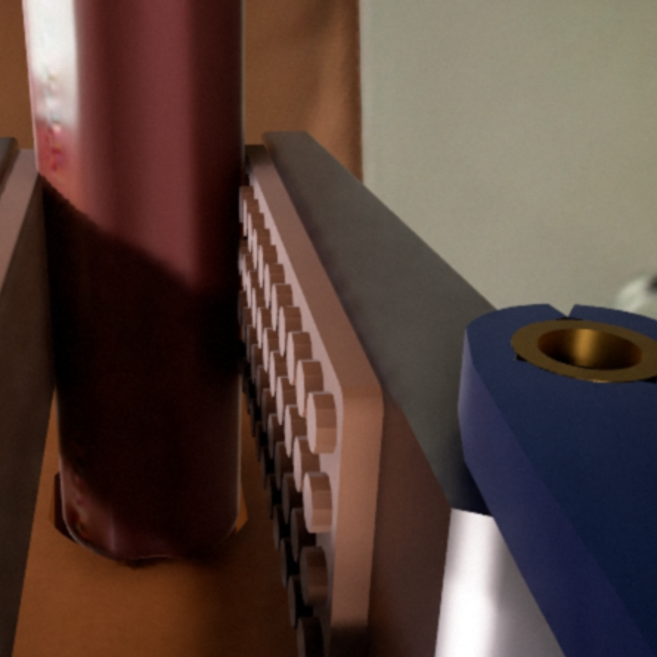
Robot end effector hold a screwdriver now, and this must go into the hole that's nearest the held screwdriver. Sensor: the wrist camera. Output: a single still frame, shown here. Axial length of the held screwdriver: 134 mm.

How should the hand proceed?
Tilt the screwdriver's rear end 4° to the right, pivoting on its leading end. Move the screwdriver 5.3 mm away from the viewer. Then slide it straight in.
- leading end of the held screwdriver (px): [154, 518]
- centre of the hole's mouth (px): [149, 497]
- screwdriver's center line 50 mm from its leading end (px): [137, 14]
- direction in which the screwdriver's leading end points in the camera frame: [0.01, 0.92, 0.40]
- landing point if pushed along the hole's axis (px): [154, 523]
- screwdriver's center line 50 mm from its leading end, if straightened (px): [174, 15]
